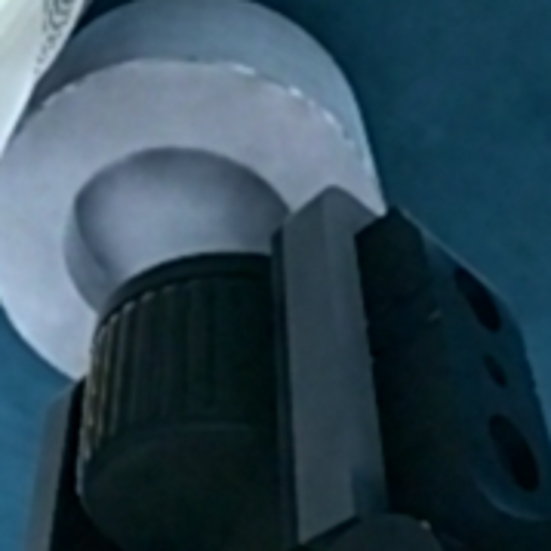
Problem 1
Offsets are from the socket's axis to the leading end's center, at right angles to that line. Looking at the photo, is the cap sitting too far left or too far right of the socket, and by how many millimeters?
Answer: Too far right, 7.1 mm
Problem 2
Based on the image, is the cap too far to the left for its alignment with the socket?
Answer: No
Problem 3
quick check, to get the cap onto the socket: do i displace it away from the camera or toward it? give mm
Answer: away from the camera, 5.2 mm
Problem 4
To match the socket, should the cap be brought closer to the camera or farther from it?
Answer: Farther
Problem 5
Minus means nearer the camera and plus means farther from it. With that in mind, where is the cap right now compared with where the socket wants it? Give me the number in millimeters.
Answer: -5.2 mm
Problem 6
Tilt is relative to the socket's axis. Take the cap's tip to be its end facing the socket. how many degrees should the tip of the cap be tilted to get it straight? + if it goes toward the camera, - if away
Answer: -12°
